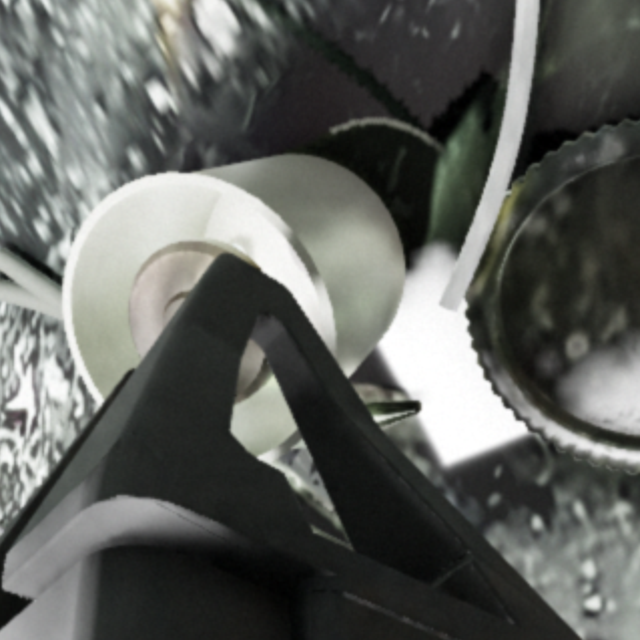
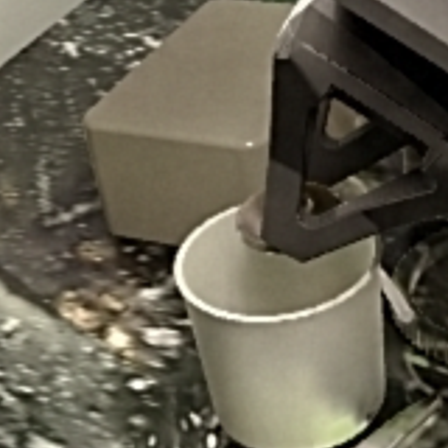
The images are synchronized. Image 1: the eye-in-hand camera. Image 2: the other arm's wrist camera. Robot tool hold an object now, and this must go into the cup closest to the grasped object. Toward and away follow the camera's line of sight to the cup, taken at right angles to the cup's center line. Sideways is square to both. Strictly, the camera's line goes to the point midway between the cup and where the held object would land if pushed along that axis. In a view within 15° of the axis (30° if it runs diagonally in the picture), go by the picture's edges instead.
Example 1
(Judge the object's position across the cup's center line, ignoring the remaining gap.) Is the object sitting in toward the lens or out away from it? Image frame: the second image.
out

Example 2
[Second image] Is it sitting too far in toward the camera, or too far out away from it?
Too far out away from it

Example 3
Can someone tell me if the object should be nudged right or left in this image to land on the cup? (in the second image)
It should be nudged left.

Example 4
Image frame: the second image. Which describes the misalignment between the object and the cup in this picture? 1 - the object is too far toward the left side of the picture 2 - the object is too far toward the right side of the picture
2
